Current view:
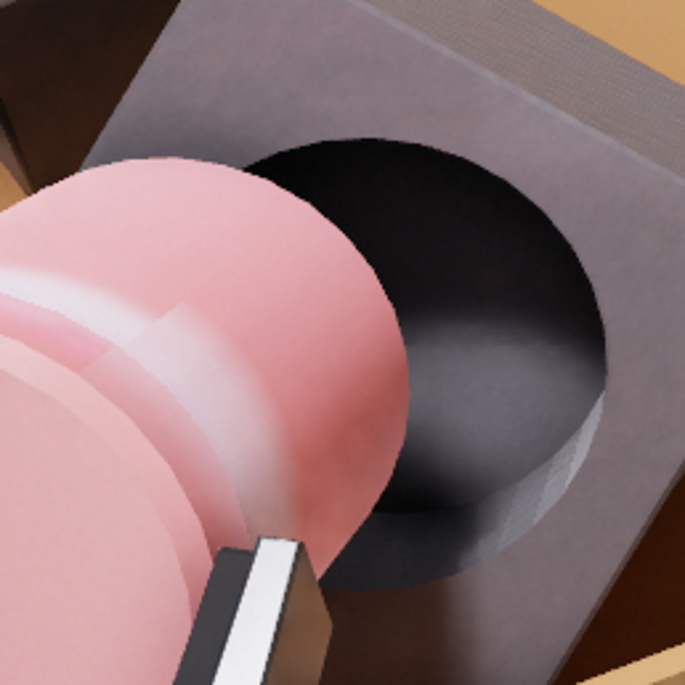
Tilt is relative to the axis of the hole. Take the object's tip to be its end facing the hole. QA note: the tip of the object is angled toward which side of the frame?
Right
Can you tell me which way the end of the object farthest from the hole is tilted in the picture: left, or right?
Left
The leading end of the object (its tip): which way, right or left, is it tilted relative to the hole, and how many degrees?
Right, 7.5°
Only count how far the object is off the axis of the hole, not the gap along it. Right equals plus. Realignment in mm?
19.9 mm
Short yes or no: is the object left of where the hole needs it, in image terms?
Yes
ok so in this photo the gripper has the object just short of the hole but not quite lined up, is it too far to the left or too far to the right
too far to the left
